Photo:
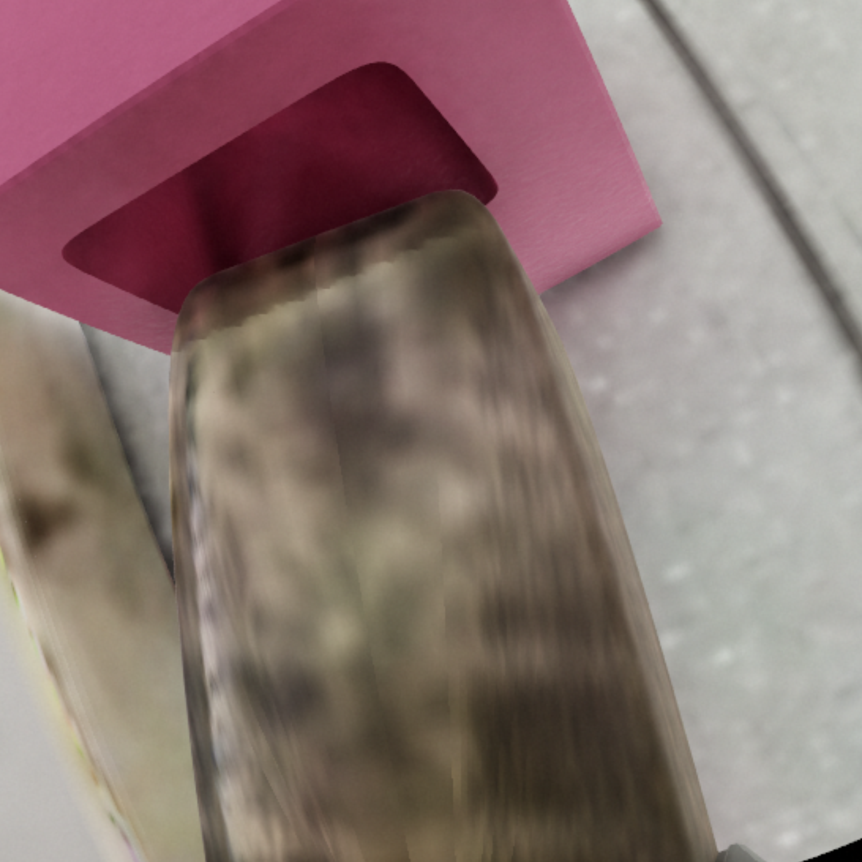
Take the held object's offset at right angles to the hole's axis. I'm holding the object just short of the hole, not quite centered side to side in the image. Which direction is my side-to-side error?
Rightward.

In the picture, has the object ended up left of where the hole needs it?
No

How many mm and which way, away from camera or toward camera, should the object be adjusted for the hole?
17 mm toward the camera.

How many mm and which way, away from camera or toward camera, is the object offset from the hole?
17 mm away from the camera.

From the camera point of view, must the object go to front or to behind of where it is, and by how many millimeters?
To front, 17 mm

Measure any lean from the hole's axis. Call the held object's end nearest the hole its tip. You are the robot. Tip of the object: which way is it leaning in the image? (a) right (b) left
a

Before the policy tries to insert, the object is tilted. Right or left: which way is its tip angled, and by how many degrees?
Right, 8.2 degrees

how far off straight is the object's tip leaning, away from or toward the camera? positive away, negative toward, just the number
+6.4°

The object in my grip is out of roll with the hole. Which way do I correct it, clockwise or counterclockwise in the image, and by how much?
Counterclockwise, by 5.4°.
